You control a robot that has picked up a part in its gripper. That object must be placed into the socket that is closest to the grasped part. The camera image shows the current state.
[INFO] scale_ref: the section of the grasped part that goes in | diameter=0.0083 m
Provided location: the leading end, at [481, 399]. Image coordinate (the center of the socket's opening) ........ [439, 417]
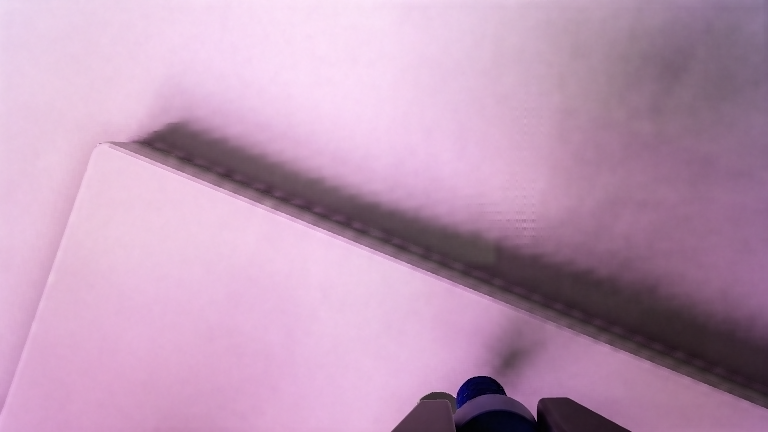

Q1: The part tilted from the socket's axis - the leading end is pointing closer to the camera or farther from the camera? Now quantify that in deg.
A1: 2° farther
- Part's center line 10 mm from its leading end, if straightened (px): [482, 419]
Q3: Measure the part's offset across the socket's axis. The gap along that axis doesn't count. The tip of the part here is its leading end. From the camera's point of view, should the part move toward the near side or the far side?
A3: Toward the far side.
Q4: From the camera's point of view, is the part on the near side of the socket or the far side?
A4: The near side.
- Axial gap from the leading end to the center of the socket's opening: 0.67 cm
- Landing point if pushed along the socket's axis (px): [480, 388]
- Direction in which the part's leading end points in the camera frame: [0.05, -0.03, 1.00]
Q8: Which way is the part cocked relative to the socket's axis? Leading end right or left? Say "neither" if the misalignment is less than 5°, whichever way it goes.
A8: neither
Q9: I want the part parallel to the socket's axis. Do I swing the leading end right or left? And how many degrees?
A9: 3° right
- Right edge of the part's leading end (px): [506, 400]
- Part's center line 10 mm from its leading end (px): [486, 417]
